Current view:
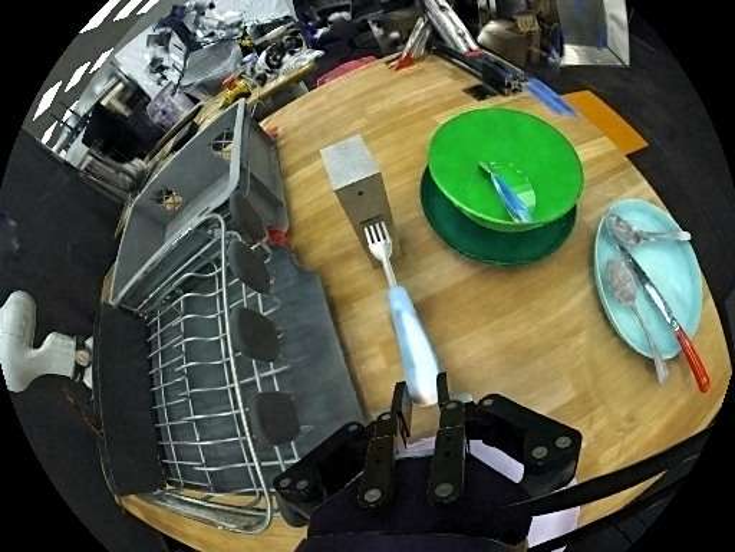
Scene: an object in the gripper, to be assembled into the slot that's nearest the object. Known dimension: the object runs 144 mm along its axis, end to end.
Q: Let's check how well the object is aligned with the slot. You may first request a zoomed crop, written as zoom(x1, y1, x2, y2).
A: zoom(320, 170, 470, 320)
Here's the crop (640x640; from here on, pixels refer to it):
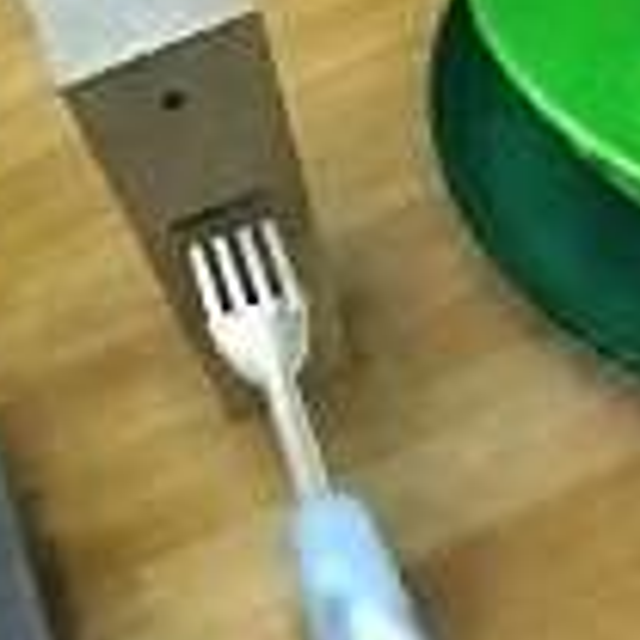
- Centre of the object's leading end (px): [230, 233]
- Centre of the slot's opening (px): [216, 211]
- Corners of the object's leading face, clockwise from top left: [185, 246], [273, 216], [274, 220], [187, 250]
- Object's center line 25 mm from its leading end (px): [268, 346]
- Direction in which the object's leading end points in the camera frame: [-0.26, -0.90, 0.34]
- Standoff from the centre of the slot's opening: 3.4 mm
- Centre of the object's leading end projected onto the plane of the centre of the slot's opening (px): [224, 219]
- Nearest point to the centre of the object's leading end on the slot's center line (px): [222, 224]
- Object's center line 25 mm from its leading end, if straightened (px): [275, 337]

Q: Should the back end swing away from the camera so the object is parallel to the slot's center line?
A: No

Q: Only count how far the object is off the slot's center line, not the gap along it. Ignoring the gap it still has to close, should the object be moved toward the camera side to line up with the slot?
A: Yes

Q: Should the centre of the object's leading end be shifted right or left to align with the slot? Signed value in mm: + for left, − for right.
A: 0.7

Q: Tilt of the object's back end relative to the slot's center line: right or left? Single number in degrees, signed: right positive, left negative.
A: -4.1

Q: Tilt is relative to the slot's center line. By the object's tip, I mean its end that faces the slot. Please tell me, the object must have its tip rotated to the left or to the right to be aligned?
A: To the left.
